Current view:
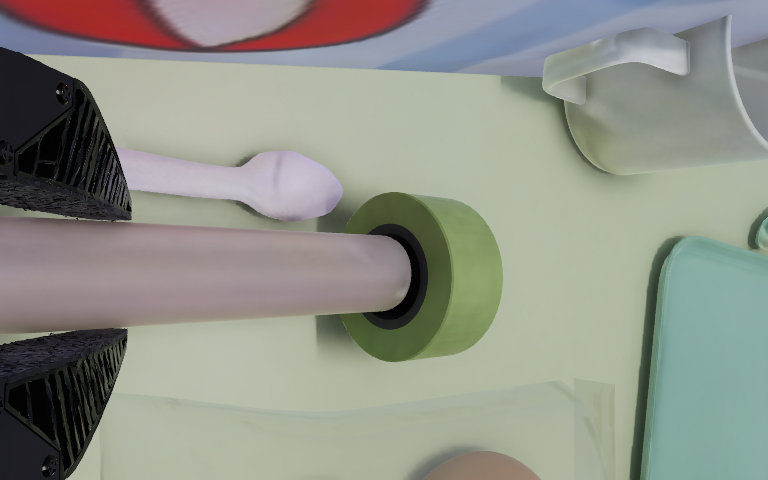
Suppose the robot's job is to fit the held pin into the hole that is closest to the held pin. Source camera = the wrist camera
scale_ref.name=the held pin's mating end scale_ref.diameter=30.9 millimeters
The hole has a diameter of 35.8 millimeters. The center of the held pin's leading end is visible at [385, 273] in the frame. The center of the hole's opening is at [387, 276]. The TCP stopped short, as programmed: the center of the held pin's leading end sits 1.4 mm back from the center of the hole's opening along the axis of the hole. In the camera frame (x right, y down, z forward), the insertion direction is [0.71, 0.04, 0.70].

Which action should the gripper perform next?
It's lined up and straight, so guide it straight in.

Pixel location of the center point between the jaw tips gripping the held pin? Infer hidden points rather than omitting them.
[115, 274]

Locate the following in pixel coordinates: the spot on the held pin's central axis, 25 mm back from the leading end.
[339, 273]

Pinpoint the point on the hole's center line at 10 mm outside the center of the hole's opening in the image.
[369, 276]

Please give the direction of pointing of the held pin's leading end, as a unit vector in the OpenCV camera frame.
[0.70, 0.03, 0.72]

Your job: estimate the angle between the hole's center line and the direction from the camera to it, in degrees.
45

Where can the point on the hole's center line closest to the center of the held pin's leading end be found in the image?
[385, 276]

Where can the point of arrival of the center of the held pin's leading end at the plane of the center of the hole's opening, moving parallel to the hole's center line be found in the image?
[388, 273]
